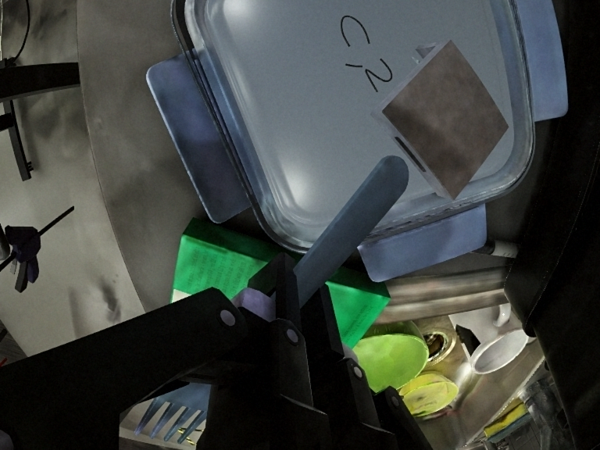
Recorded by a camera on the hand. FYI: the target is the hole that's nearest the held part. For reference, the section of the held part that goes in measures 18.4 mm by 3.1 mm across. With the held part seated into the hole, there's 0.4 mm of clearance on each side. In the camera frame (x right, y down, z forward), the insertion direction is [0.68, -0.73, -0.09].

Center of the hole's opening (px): [411, 154]
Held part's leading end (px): [404, 162]
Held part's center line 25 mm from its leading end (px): [364, 210]
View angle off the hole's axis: 70°
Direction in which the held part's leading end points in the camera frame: [0.65, -0.76, -0.01]
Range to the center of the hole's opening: 11.8 cm
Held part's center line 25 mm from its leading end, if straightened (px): [362, 209]
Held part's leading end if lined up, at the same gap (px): [404, 162]
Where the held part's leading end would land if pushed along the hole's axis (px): [410, 154]
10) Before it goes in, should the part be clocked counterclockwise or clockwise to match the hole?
counterclockwise
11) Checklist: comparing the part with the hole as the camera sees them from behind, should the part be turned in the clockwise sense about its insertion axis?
No
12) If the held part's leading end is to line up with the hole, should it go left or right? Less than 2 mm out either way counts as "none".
none
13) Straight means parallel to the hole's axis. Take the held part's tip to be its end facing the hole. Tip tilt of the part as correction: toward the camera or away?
As correction, the tip should be tilted 4° toward the camera.
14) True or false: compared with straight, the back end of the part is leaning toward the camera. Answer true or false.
true
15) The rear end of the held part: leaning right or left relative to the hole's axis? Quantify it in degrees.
Right, 3°
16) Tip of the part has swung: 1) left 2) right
1
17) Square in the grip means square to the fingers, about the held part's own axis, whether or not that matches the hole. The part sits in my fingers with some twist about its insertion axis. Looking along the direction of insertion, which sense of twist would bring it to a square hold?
Counterclockwise
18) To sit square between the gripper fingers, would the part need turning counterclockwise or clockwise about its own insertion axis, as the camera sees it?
Counterclockwise
